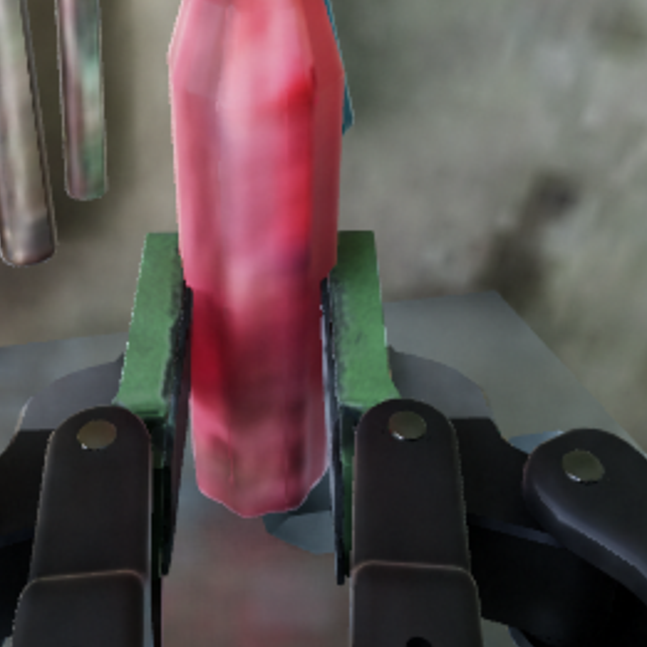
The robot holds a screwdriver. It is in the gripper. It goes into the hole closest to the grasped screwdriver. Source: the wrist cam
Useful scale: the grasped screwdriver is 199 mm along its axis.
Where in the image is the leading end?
(260, 466)

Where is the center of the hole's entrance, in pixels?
(328, 504)

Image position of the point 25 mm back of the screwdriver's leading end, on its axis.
(257, 363)

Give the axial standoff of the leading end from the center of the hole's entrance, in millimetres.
7.8 mm

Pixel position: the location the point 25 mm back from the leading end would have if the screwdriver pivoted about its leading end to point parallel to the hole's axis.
(255, 335)

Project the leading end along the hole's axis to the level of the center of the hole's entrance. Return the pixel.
(261, 505)

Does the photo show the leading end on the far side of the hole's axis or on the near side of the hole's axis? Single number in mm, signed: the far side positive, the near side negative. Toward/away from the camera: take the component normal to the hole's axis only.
0.3

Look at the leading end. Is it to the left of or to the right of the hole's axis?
Left

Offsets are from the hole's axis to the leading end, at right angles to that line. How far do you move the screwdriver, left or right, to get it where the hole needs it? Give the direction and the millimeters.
11.8 mm right

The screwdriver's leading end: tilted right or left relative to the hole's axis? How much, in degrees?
Left, 1 degree

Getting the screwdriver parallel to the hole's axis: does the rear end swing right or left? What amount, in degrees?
Left, 1 degree

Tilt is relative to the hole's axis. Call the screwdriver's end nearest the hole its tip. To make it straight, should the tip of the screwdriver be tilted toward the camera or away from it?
The tip should be tilted 17° toward the camera.

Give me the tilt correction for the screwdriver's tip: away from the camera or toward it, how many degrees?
Toward the camera, 17°
